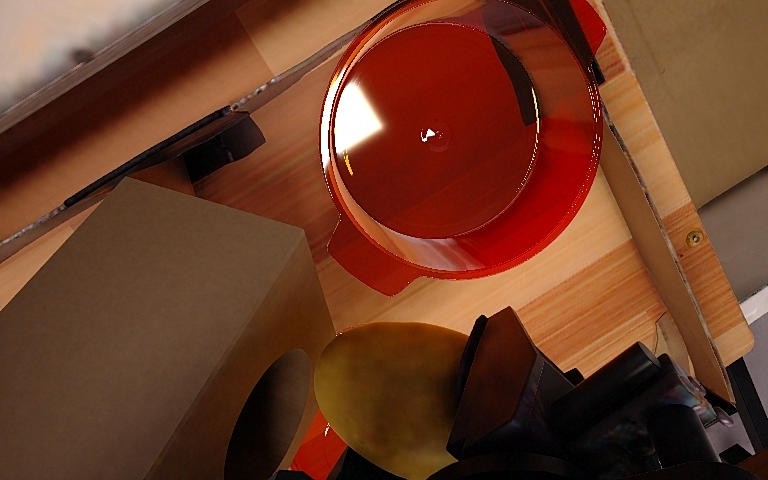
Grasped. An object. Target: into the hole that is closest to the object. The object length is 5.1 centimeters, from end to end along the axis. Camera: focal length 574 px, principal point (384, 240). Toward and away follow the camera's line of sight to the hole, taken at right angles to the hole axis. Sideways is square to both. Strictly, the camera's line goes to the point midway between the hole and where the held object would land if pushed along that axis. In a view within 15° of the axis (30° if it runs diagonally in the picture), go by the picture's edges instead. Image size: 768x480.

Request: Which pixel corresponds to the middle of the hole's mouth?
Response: (271, 423)

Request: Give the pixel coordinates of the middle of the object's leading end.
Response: (319, 362)

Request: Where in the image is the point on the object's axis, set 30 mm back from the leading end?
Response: (444, 407)

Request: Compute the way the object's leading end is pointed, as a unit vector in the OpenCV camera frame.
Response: [-0.94, -0.27, 0.22]

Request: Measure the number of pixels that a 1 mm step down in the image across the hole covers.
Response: 4.7

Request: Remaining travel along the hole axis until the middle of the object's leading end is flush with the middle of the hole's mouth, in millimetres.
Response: 5.4 mm

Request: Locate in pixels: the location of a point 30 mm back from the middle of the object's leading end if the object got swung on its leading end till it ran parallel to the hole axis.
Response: (443, 409)

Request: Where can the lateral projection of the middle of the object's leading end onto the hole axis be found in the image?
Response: (292, 432)

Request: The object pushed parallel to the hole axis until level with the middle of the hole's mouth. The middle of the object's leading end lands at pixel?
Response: (298, 355)

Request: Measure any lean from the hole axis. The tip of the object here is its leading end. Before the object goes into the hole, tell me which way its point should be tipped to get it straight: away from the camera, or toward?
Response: Away

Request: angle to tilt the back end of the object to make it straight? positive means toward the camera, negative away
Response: +5°

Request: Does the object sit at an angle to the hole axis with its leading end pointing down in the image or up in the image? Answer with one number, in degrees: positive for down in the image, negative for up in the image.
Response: 1

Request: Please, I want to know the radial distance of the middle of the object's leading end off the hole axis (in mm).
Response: 16.1 mm
